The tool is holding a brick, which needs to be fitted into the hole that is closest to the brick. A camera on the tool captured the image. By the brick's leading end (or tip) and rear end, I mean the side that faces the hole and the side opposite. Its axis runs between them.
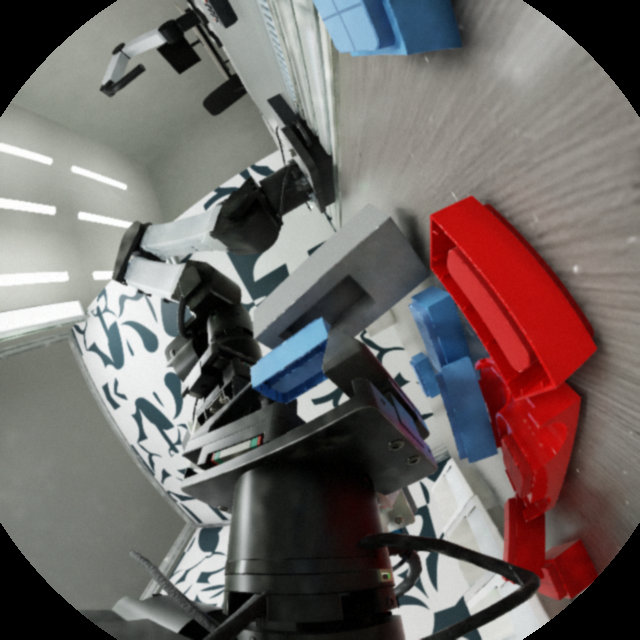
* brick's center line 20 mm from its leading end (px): (301, 371)
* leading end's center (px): (297, 350)
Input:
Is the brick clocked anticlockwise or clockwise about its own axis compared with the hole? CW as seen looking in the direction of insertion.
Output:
clockwise
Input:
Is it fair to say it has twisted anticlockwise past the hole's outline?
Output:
No
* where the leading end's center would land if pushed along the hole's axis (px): (295, 343)
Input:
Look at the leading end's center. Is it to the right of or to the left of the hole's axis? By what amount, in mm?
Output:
left, 26.4 mm
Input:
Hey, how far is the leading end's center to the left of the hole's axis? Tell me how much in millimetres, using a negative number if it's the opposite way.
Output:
+26.4
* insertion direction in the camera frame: [-0.20, -0.61, 0.77]
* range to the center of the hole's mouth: 18.2 cm
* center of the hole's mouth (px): (327, 319)
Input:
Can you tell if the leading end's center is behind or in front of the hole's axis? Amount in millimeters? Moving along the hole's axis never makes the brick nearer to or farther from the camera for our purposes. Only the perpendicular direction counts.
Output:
behind, 14.4 mm
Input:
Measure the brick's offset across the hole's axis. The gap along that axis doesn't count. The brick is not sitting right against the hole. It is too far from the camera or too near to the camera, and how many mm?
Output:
Too far from the camera, by 14.4 mm.
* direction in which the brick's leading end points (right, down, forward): [-0.21, -0.61, 0.76]
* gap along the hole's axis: 6.9 mm
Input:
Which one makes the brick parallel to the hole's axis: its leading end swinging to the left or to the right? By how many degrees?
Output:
right, 1°
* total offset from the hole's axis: 30.0 mm
